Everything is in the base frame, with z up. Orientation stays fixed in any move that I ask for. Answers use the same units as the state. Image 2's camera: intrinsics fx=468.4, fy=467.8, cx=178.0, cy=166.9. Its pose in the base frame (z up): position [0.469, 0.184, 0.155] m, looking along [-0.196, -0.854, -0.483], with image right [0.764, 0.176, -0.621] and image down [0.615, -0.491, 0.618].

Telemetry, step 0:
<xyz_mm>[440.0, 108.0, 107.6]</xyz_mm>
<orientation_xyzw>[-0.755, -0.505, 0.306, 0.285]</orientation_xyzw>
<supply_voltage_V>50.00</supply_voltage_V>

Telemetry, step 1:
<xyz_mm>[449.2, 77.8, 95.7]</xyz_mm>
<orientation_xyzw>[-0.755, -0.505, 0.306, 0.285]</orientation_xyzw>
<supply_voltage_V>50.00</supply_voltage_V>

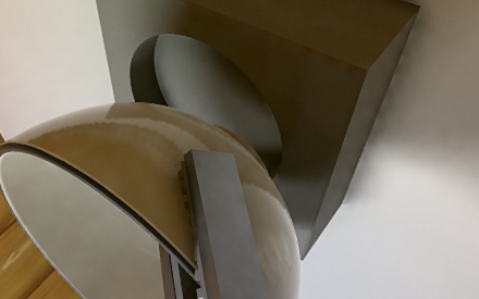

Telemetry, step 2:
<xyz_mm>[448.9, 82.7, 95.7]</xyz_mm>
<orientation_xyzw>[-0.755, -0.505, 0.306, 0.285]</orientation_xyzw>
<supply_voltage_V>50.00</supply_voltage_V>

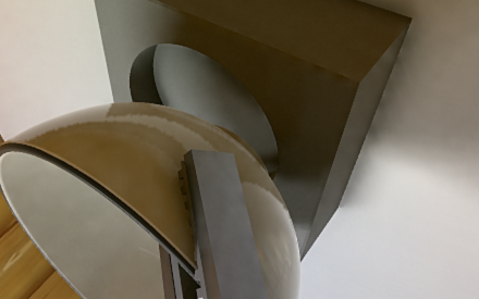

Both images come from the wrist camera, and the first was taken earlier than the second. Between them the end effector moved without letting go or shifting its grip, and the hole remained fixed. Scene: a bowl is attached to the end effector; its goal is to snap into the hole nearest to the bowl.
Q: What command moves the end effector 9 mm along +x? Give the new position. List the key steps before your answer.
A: Now at [448.9, 82.7, 95.7]
Move by [9.0, 0.0, 0.0]
x: 448.9 + 9.0 = 457.9
y: 82.7 + 0.0 = 82.7
z: 95.7 + 0.0 = 95.7
Answer: [457.9, 82.7, 95.7]
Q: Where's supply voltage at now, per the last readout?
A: 50.00 V
